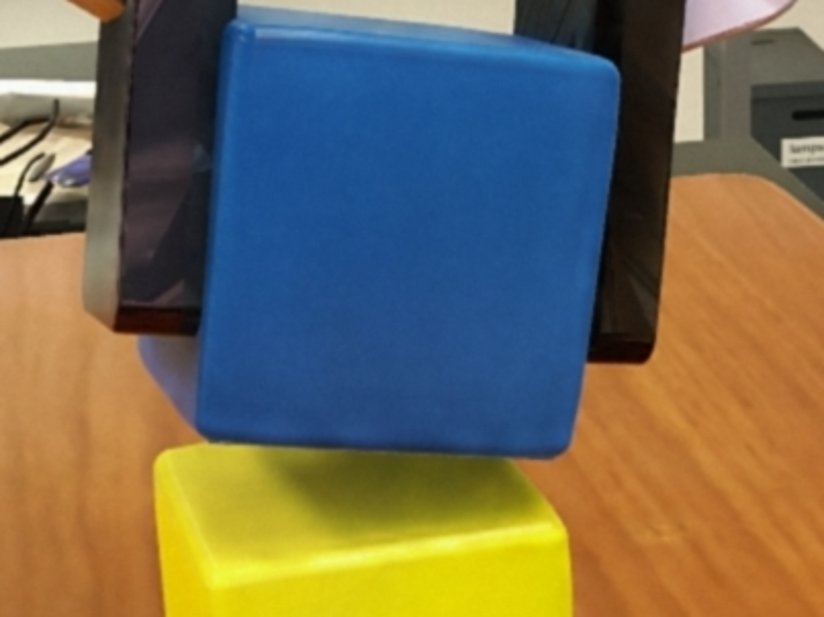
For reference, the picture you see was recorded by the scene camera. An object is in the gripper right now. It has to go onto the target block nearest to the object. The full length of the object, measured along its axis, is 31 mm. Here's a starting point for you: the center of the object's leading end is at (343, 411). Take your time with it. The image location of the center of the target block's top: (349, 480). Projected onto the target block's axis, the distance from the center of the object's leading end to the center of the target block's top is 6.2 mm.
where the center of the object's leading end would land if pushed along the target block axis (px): (348, 482)

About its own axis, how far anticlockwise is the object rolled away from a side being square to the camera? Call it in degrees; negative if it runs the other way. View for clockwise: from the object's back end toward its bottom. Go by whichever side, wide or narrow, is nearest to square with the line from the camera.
+15
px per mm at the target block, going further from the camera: 4.6

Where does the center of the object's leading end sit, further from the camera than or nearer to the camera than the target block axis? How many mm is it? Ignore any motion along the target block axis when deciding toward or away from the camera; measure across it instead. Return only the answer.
0 mm
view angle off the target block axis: 68°

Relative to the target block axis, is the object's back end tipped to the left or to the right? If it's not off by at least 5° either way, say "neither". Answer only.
right

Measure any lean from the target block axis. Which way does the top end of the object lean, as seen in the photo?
Right

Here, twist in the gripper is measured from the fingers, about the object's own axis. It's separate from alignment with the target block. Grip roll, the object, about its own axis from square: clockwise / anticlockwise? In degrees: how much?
2° anticlockwise

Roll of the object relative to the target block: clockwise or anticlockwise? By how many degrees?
1° anticlockwise

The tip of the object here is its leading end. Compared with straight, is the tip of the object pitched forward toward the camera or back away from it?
The tip is pitched forward toward the camera.

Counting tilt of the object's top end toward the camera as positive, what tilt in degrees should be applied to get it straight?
8°
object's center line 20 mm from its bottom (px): (371, 164)
